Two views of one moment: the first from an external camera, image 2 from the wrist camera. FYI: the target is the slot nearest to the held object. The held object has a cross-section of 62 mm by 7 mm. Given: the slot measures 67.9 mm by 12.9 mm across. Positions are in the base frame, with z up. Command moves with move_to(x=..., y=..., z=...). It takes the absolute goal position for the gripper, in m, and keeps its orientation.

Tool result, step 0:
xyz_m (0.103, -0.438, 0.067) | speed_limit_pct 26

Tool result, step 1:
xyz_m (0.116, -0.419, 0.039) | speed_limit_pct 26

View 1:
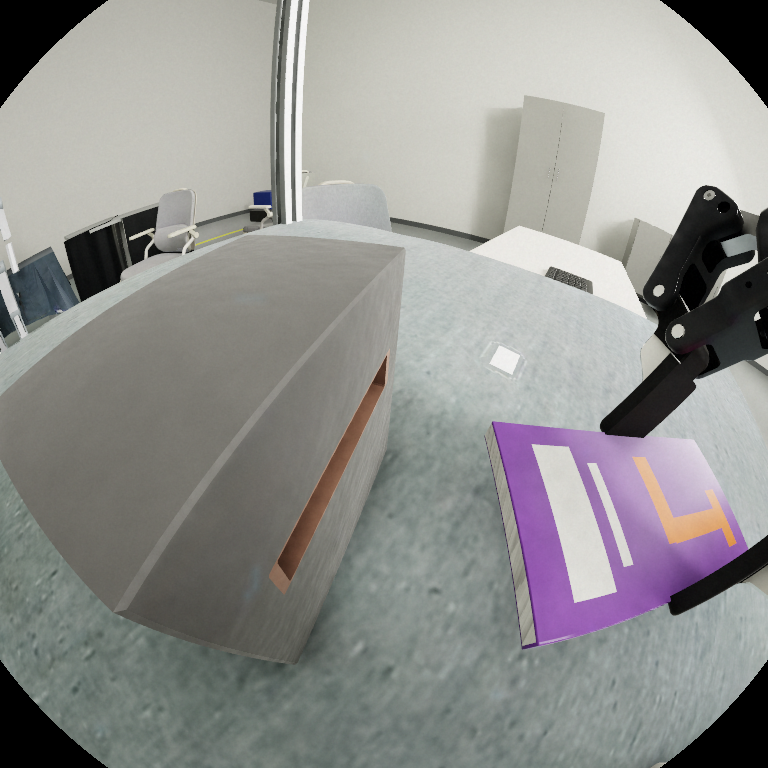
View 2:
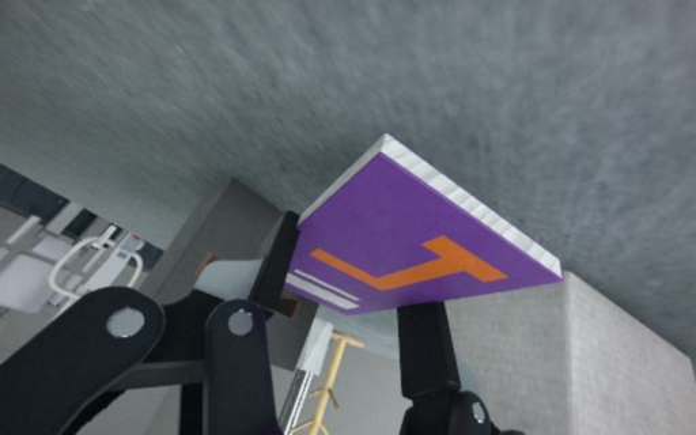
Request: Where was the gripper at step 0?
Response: (0.103, -0.438, 0.067)
